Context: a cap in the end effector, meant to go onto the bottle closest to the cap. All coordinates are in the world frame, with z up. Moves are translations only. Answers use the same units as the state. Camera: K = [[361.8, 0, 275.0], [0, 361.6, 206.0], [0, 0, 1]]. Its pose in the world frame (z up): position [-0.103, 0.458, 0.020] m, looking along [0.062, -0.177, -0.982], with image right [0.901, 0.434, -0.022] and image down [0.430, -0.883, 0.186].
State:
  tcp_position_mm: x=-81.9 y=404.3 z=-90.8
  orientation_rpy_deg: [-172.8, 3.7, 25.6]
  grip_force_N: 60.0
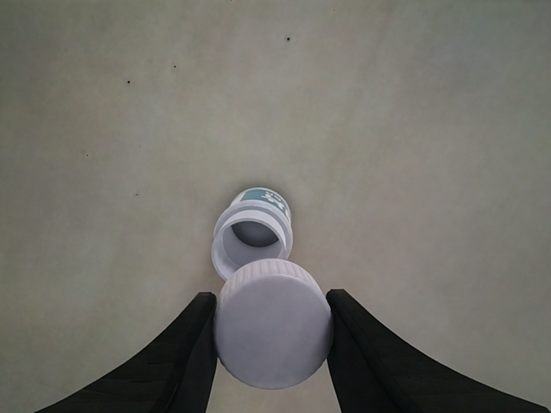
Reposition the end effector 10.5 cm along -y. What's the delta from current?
x=0.0 y=-105.0 z=0.0
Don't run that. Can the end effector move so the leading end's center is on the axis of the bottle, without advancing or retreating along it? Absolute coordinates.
x=-95.2 y=408.5 z=-90.8
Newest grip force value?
60.0 N
